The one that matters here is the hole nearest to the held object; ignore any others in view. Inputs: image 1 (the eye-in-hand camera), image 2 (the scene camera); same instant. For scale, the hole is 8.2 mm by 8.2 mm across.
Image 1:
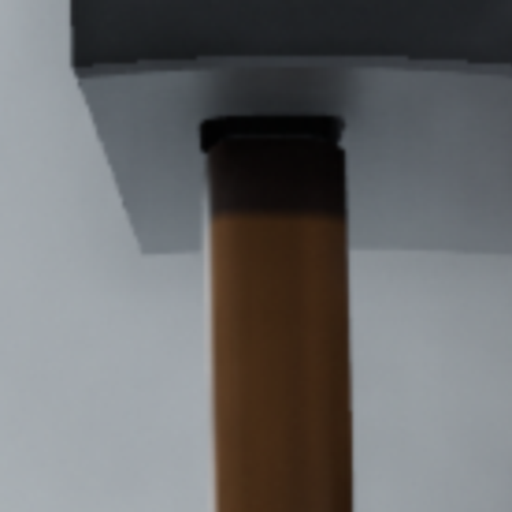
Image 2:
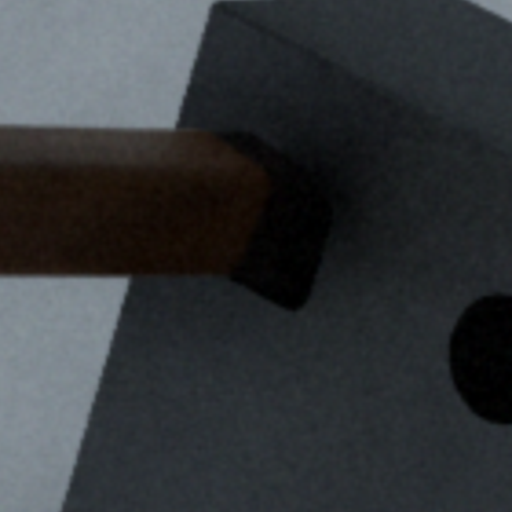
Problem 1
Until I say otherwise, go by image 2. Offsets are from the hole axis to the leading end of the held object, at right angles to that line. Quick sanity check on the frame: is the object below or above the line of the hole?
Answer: Above
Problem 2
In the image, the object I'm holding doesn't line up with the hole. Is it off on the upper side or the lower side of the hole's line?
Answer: upper
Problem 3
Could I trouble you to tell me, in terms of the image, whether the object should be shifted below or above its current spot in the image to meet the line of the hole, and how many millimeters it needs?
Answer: Below, 2 mm
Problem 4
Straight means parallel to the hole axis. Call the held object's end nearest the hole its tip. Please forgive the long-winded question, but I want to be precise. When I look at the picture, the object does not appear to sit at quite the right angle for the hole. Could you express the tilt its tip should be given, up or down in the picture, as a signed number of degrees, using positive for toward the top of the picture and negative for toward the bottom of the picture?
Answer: +4°
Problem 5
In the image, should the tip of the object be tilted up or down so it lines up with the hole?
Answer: up
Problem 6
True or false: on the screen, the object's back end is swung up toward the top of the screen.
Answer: True
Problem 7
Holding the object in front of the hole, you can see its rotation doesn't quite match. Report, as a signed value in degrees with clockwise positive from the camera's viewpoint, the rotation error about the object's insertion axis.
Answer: +5 degrees
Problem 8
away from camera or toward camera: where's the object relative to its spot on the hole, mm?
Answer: toward camera, 1 mm
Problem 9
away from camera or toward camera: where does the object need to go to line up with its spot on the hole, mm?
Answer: away from camera, 1 mm
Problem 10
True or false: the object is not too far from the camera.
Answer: True
